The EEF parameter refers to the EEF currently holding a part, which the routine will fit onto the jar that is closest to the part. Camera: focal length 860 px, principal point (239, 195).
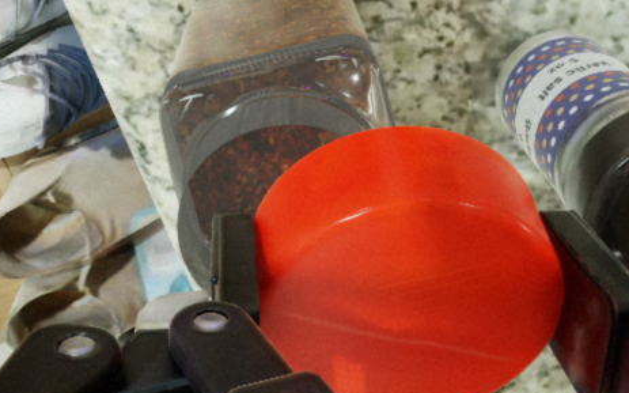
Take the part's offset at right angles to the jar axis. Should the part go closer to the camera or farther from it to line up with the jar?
Farther

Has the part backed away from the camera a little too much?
No

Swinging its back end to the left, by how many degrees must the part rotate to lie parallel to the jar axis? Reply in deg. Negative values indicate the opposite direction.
0

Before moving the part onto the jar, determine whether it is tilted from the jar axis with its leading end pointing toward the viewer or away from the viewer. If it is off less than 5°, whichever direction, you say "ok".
Toward

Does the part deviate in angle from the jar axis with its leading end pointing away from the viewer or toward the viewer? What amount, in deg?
Toward, 14°

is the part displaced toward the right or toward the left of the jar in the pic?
toward the right
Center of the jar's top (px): (288, 230)
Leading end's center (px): (389, 242)
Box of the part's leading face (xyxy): [248, 123, 534, 340]
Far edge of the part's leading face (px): (399, 338)
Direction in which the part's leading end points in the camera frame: [-0.01, -0.62, 0.79]
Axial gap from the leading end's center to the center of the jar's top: 22.5 mm
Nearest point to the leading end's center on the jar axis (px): (290, 281)
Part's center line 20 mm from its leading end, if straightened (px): (404, 296)
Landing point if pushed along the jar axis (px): (376, 195)
